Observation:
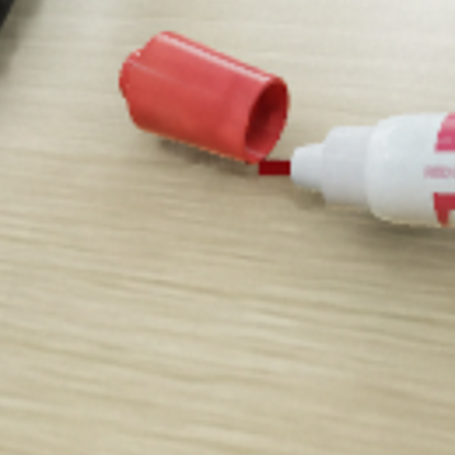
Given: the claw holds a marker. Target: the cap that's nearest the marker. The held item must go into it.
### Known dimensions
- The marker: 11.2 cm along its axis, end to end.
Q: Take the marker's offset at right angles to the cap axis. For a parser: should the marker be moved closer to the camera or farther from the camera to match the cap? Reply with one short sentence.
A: It should be moved farther from the camera.

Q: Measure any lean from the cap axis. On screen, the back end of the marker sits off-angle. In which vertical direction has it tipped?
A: Up

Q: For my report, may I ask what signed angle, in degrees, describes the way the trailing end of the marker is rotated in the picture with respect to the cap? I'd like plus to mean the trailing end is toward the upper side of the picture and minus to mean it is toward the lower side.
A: +18°

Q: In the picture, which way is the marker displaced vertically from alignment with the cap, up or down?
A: Down

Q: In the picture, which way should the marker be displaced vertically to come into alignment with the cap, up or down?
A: Up

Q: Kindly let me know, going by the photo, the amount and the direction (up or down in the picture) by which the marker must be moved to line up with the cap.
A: Up, 7 mm
